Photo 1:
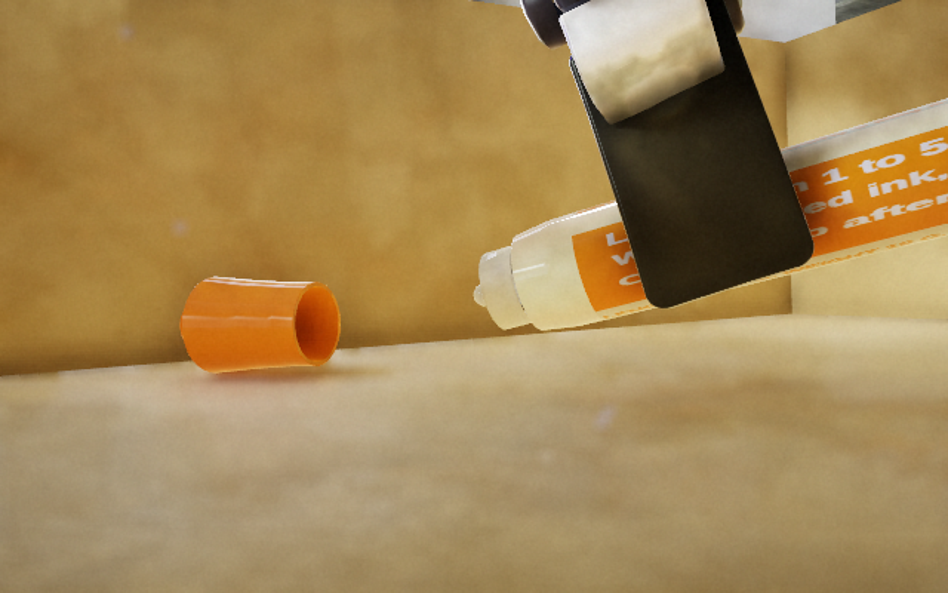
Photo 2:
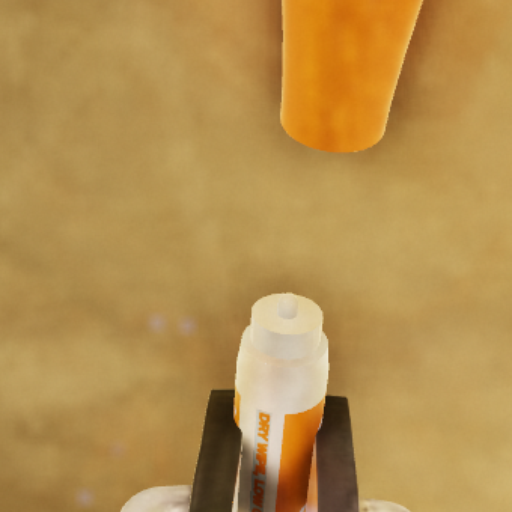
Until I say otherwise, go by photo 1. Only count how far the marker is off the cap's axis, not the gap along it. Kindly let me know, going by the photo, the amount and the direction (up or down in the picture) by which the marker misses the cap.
Up, 4.2 mm

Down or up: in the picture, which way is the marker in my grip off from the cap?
up

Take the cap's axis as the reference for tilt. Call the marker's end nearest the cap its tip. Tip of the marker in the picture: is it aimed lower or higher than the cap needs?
lower

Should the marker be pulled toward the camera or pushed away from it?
pushed

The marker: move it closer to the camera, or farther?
Farther

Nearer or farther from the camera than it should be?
nearer
